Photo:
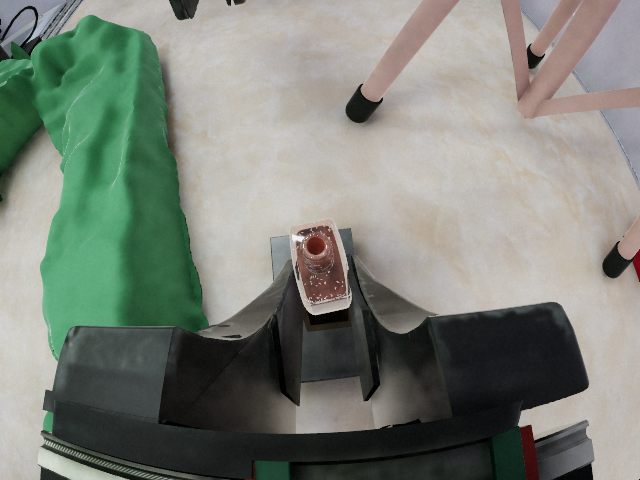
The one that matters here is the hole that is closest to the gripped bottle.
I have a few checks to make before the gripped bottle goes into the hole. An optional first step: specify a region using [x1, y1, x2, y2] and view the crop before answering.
[240, 240, 370, 370]
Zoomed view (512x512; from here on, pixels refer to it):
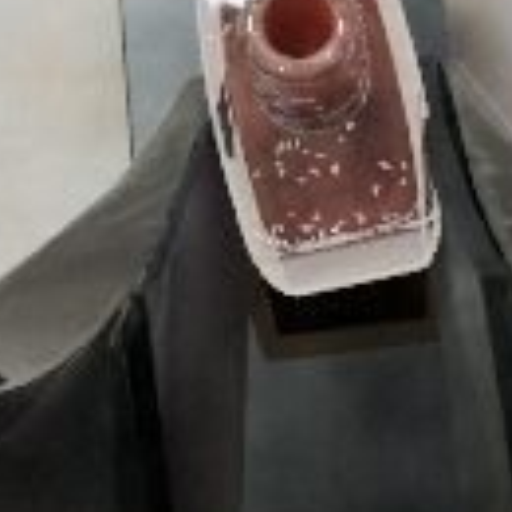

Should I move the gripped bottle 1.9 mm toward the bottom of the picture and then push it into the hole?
No. Tilt the gripped bottle's tail end 3 deg to the right and 3 deg toward the bottom of the picture, pivoting on its bottom. Roll it 5 deg clockwise, as seen from its tail end. Then make that move, and guide it straight in.

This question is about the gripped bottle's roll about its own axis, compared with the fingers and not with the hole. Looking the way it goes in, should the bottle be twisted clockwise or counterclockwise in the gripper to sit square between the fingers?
It should be twisted clockwise in the gripper.
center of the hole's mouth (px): (337, 186)
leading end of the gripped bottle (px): (331, 157)
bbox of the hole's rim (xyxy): [232, 40, 446, 337]
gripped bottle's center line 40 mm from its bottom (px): (302, 41)
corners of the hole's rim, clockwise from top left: (232, 61), (407, 40), (446, 315), (262, 337)
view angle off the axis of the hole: 11 deg
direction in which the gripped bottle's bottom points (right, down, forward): [0.08, 0.39, 0.92]
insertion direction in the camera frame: [0.02, 0.34, 0.94]

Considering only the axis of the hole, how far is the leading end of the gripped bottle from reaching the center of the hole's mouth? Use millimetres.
Hard to tell when looking along the axis: about 0 to 17 mm. A side view would settle it.
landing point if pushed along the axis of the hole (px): (332, 171)
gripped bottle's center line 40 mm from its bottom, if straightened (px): (326, 62)
